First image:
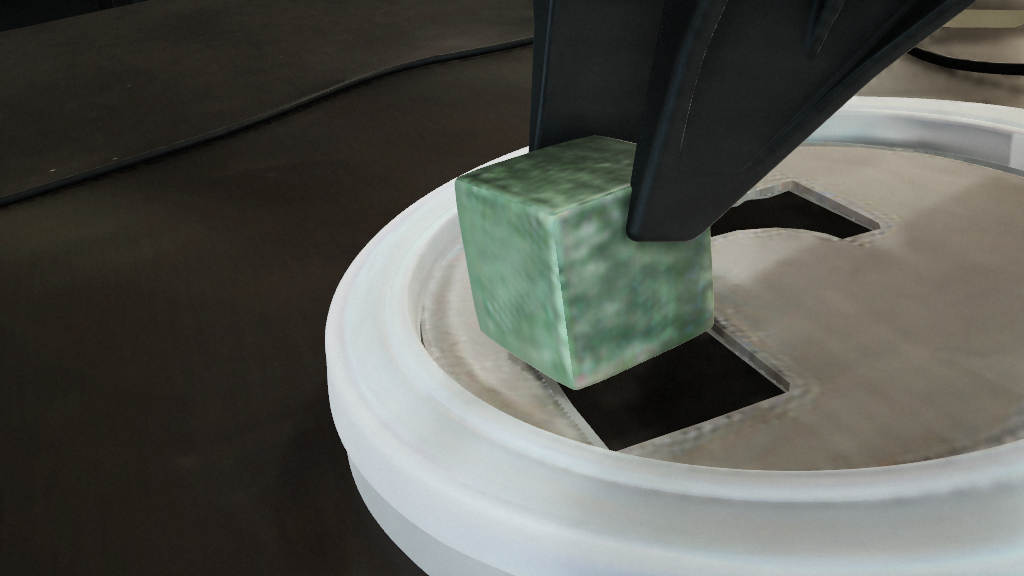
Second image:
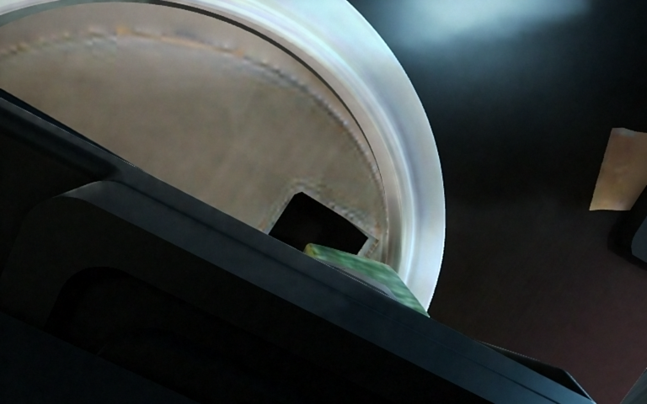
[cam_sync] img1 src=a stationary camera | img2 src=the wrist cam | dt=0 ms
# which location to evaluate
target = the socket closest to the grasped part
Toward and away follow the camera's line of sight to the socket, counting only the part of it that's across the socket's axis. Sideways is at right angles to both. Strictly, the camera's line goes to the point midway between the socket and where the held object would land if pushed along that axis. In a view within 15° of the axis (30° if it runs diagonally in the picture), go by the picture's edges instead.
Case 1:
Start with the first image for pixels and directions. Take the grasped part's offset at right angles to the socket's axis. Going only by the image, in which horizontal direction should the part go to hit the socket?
Rightward

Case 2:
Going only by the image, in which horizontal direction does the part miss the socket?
Leftward

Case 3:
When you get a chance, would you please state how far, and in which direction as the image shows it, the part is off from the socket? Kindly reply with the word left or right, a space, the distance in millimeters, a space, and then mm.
left 8.6 mm

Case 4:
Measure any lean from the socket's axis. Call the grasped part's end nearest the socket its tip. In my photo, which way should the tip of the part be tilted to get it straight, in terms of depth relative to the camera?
Away from the camera

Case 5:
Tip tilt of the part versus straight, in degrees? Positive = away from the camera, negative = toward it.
-3.4°

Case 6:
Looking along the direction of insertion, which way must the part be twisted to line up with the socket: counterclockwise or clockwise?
clockwise

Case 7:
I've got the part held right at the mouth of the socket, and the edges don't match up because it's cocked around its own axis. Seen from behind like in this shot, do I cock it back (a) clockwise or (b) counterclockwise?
a

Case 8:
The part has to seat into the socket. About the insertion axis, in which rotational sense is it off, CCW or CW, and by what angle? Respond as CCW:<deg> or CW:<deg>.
CCW:12.7
